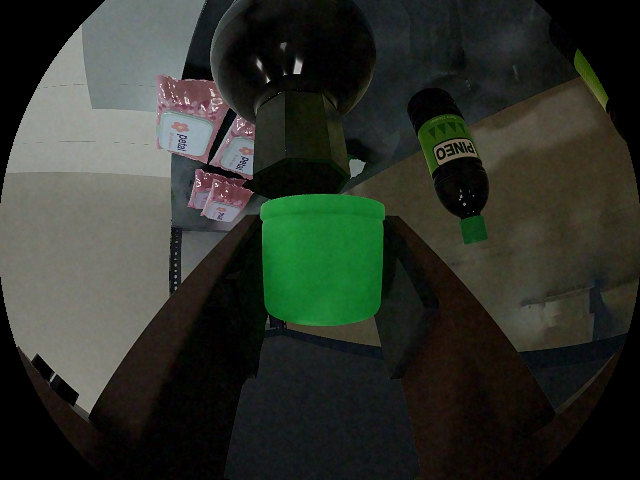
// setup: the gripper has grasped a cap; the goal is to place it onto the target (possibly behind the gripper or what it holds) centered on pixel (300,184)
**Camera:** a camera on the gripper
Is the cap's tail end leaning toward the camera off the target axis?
no
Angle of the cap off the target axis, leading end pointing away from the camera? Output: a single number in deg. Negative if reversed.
-10
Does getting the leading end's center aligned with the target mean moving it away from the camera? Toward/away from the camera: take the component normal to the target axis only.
no
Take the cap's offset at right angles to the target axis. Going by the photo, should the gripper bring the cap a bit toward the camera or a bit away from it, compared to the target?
A bit toward the camera, 2.3 mm.
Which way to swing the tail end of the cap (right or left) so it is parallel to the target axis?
right
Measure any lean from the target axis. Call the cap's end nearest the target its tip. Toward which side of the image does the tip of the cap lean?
Right
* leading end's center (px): (322, 208)
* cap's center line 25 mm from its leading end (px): (322, 308)
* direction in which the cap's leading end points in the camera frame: [0.00, -1.00, 0.03]
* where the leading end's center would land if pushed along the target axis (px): (320, 186)
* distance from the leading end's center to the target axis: 0.53 cm
